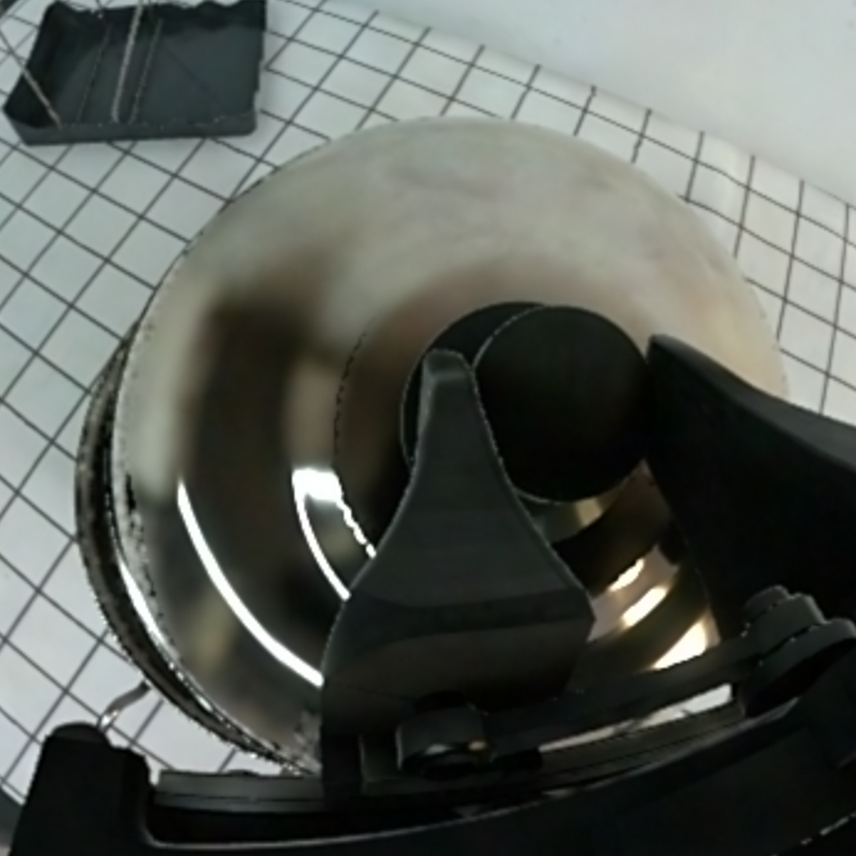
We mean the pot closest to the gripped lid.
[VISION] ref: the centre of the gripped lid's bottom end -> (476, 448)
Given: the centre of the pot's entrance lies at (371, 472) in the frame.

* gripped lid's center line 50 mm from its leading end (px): (528, 426)
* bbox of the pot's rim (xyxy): [81, 212, 658, 771]
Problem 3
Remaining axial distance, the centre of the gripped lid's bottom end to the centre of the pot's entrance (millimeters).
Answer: Unclear from nearly end-on: about 26 to 51 mm. A look from the side would settle it.
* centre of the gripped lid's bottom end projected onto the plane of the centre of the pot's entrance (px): (454, 475)
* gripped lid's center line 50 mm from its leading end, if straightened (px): (512, 400)
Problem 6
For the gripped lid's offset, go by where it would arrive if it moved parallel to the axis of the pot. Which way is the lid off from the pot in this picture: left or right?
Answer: right
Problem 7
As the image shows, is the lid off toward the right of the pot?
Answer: Yes
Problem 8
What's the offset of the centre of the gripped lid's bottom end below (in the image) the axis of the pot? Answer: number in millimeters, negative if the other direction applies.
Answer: 2.8
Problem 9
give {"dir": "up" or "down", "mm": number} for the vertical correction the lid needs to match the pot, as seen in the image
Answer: {"dir": "up", "mm": 2.8}
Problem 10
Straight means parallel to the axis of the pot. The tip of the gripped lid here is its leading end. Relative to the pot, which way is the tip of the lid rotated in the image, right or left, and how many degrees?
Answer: Left, 4 degrees
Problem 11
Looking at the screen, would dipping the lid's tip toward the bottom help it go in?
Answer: Yes
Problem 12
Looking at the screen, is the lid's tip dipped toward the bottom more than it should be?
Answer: No
